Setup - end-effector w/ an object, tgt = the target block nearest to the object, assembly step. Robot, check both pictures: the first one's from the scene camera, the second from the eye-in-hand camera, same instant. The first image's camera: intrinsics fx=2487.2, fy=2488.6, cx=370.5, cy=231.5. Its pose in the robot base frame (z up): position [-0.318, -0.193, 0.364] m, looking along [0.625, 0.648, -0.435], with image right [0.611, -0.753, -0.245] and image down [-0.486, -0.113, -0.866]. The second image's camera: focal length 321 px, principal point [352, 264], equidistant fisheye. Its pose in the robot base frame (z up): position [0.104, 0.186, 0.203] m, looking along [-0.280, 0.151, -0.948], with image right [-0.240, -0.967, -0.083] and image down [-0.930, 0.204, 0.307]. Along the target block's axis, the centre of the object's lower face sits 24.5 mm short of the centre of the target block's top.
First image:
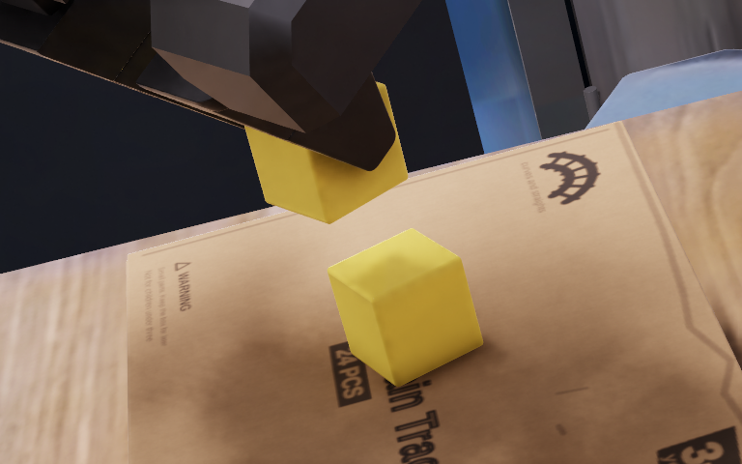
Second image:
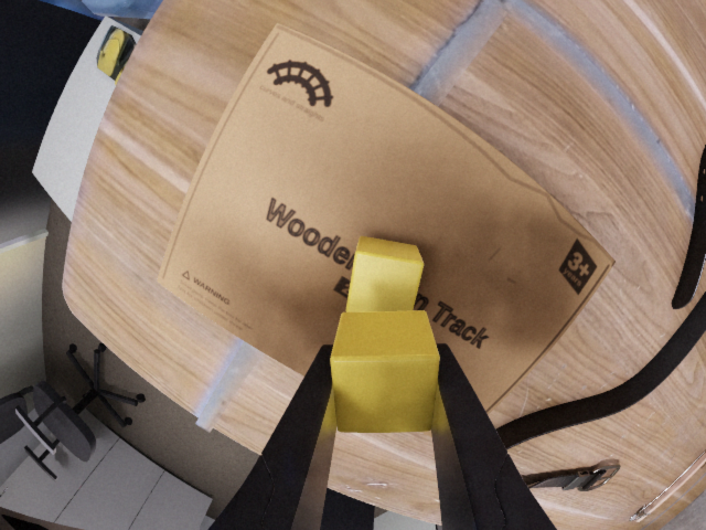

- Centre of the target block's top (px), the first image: [392, 262]
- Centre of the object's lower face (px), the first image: [337, 191]
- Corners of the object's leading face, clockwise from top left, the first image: [264, 204], [344, 158], [411, 179], [329, 226]
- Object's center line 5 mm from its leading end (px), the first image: [332, 173]
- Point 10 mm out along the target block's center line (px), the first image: [382, 226]
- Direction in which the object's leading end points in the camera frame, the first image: [0.23, 0.87, 0.44]
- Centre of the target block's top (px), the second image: [383, 289]
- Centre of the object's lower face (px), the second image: [384, 346]
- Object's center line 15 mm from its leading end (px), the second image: [384, 375]
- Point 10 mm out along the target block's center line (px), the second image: [384, 300]
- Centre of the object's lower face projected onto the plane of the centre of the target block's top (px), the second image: [383, 312]
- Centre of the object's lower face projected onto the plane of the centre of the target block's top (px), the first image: [362, 280]
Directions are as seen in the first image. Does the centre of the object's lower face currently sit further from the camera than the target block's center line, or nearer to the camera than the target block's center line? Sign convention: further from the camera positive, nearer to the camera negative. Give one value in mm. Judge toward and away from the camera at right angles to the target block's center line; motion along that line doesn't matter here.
-5.0
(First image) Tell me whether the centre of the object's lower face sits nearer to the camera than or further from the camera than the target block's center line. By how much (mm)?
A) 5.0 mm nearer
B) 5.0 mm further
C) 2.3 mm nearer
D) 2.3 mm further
A
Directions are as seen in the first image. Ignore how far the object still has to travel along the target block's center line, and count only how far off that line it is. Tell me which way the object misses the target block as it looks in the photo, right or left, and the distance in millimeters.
Left, 8.2 millimeters
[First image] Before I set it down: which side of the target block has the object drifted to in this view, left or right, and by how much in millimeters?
Left, 8.2 millimeters
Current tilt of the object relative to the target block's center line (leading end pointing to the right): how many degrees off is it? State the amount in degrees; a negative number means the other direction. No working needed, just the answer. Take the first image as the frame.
-1
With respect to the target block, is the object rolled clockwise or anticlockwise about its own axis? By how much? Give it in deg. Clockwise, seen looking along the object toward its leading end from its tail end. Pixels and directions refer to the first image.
12° anticlockwise
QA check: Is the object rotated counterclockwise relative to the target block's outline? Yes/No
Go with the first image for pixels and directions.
Yes
